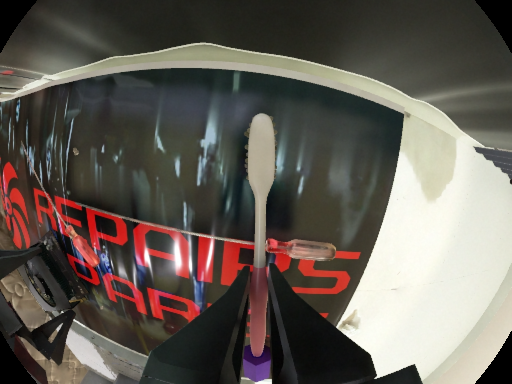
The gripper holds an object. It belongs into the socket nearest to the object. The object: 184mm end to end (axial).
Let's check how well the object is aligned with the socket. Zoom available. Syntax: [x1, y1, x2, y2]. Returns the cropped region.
[210, 284, 310, 384]
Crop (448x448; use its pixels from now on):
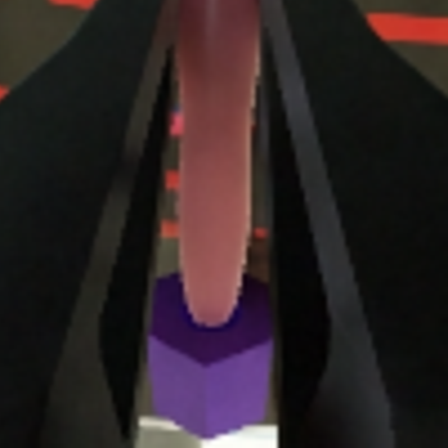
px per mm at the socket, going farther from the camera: 3.9
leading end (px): [210, 321]

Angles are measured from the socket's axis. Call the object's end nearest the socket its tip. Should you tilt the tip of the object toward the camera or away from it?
toward
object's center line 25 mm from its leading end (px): [212, 266]
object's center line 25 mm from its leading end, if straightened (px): [210, 257]

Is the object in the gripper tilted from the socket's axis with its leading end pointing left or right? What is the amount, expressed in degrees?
0.8 degrees left

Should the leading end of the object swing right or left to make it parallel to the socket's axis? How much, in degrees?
0.8 degrees right
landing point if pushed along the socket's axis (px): [210, 324]
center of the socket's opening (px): [211, 310]

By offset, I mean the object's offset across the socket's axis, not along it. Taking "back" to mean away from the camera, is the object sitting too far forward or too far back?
too far forward

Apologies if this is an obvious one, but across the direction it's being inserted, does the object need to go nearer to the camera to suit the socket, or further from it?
further
